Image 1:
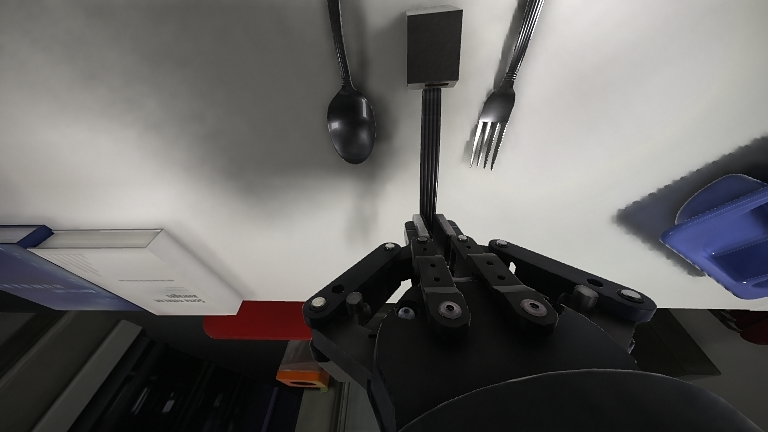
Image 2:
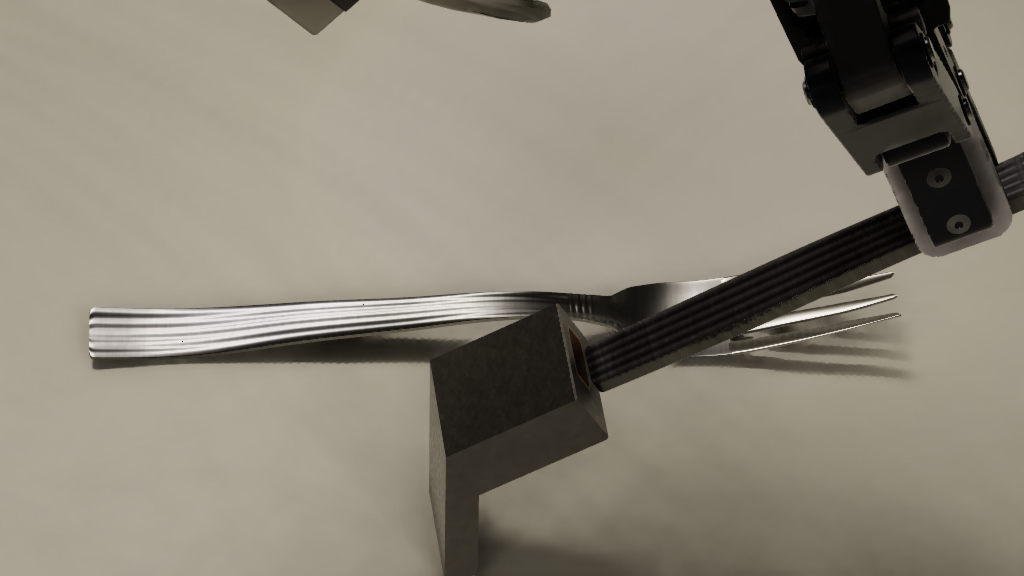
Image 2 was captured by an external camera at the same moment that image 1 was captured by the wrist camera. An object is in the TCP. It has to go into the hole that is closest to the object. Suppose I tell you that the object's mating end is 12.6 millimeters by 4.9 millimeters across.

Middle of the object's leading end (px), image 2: (591, 370)
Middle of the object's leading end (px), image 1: (431, 88)
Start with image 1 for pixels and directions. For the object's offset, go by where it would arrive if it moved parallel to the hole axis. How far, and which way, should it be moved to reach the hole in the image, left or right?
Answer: 3 mm right
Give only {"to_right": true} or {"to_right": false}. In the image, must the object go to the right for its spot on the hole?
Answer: {"to_right": true}
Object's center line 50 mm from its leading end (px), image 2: (788, 283)
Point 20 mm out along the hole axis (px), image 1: (435, 120)
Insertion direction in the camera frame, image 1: [-0.03, -0.96, -0.29]
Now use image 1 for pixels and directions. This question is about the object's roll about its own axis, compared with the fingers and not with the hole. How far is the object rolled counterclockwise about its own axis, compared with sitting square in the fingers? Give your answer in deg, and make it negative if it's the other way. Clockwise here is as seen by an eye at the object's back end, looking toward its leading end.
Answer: 11.0
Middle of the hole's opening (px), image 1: (436, 84)
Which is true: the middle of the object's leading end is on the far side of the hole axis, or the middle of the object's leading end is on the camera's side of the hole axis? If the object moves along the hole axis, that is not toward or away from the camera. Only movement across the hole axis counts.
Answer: Far side
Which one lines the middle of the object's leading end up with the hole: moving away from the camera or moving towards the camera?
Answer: Towards
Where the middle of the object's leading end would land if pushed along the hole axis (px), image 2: (586, 373)
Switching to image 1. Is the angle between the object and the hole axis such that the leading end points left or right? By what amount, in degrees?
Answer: Right, 0.2°
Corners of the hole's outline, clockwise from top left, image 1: (424, 84), (449, 82), (447, 85), (424, 87)
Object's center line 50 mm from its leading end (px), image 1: (429, 169)
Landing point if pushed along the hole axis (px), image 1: (431, 86)
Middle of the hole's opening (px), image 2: (579, 357)
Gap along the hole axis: 0.1 cm
